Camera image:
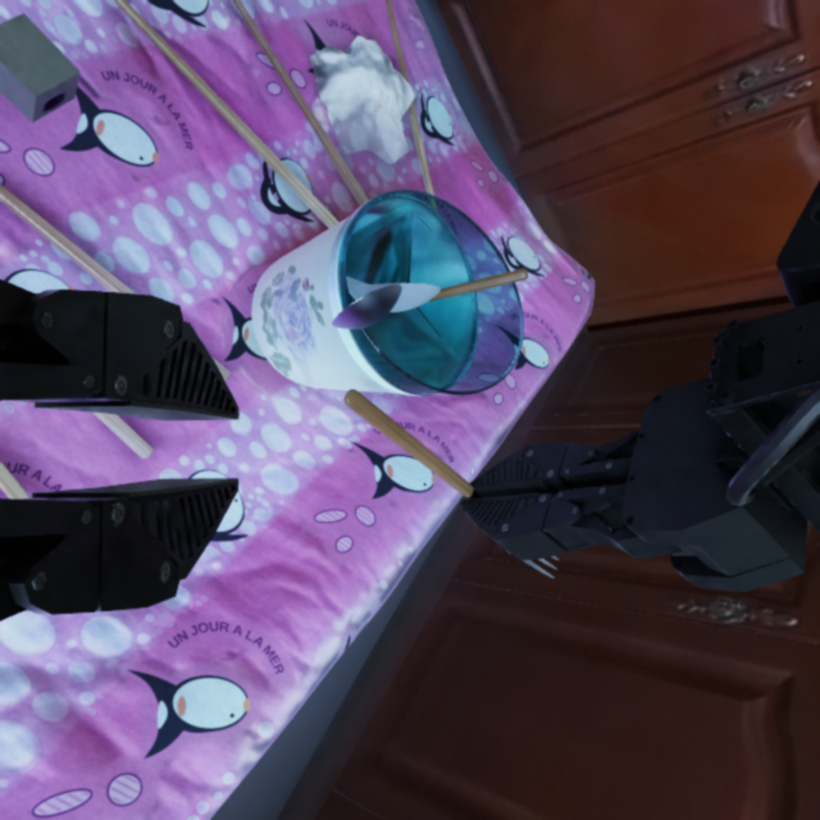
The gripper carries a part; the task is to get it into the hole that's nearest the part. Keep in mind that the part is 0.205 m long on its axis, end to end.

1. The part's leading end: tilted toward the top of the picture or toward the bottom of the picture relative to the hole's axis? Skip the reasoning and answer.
Down
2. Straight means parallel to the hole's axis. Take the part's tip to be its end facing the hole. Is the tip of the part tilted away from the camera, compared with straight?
No
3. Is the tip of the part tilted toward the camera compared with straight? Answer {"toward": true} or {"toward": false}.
{"toward": true}
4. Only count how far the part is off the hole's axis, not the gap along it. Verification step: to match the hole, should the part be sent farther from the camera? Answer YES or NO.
YES
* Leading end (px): (347,394)
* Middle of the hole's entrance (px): (54,102)
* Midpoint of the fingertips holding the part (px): (478,505)
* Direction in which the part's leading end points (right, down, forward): [-0.69, -0.59, -0.42]
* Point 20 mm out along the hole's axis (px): (89,137)
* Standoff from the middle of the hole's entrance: 198.0 mm
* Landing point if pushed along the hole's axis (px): (52,101)
